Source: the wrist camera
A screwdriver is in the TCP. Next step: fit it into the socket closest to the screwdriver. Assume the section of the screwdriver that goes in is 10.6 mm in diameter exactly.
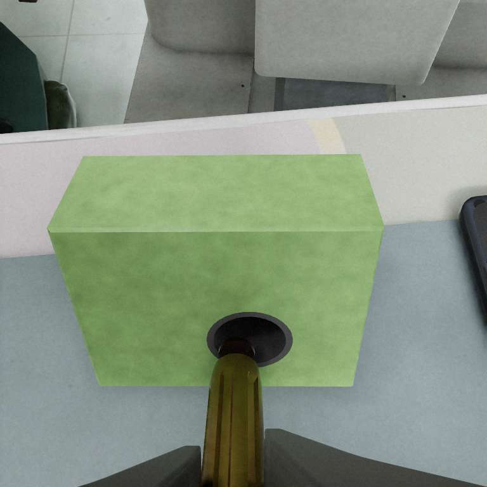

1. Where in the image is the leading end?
[236, 351]
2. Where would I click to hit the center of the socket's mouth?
[249, 341]
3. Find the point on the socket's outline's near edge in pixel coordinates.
[250, 316]
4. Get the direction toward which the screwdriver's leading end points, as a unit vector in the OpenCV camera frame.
[0.00, -0.43, 0.91]
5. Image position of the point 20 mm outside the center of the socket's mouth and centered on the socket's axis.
[249, 423]
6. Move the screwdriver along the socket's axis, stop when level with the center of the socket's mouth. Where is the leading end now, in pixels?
[236, 346]
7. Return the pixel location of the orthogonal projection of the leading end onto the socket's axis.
[249, 346]
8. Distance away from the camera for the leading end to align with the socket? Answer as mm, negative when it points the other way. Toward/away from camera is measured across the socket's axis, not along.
-1.8
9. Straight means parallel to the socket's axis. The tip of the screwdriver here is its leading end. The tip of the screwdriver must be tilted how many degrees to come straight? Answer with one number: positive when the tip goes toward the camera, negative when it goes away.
+14°
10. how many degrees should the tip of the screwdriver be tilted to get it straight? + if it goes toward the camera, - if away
+14°
